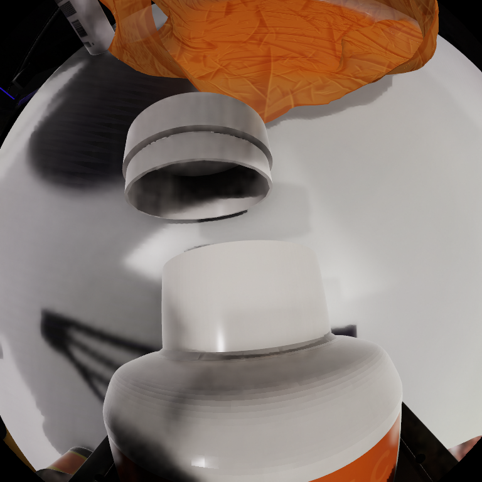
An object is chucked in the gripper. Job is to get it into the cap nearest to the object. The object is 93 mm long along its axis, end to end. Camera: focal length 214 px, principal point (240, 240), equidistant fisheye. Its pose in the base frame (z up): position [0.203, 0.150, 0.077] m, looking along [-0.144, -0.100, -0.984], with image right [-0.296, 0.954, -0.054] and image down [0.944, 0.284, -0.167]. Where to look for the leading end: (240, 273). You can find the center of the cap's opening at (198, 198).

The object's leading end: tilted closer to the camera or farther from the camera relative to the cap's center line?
farther

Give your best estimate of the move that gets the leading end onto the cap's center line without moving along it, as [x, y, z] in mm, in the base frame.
[3.5, -7.9, -3.6]

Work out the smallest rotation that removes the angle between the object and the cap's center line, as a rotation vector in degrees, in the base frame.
[-6, 14, 0]

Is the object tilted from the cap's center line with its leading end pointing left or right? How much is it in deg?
2.6° right

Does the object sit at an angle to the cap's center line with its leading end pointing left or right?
right

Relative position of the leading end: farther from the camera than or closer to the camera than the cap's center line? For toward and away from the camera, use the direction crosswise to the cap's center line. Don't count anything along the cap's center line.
closer

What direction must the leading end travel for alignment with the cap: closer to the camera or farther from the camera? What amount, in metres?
0.0048 m farther

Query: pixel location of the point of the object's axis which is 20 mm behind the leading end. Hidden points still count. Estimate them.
(249, 368)

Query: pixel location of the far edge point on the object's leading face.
(237, 289)

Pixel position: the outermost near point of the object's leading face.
(248, 240)

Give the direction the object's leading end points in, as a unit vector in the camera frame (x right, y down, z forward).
[-0.08, -0.90, 0.42]

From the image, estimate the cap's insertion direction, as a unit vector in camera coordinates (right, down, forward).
[-0.11, -0.98, 0.17]

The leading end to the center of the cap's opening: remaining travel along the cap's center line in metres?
0.0197 m

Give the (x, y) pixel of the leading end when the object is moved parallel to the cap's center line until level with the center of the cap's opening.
(231, 187)

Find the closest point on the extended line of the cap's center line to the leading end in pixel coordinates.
(205, 277)
